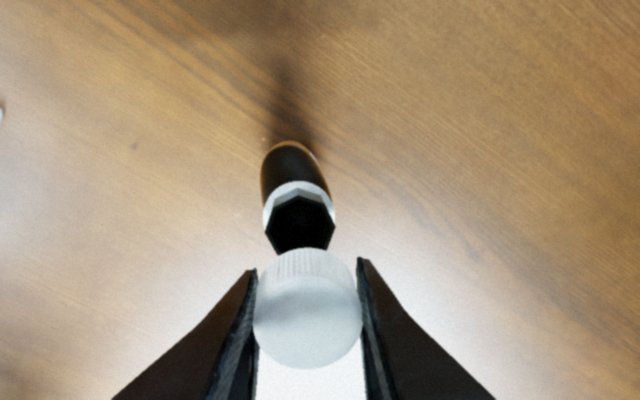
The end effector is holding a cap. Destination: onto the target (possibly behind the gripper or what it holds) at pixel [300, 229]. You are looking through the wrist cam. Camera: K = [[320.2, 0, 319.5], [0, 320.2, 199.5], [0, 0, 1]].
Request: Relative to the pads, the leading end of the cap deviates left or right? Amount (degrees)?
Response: Left, 2 degrees

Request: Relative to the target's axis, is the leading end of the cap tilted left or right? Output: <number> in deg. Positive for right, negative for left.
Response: 1

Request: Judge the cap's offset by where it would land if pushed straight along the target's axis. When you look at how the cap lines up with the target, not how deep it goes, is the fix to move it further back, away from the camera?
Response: No

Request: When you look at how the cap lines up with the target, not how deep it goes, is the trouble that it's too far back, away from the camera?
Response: Yes

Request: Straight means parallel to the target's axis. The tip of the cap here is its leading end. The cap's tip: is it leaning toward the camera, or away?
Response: toward

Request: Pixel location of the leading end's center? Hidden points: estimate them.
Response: [306, 292]

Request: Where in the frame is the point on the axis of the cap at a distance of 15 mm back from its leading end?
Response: [308, 322]

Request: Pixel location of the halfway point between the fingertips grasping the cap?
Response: [307, 283]

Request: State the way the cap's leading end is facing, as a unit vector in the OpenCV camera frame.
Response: [-0.08, -0.27, 0.96]

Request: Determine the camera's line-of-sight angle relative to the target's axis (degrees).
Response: 19 degrees

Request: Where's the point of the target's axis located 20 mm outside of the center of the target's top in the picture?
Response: [302, 251]

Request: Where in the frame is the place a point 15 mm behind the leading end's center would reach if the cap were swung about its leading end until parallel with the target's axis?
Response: [309, 321]

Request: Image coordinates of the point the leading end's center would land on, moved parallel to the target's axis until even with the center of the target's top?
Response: [304, 267]
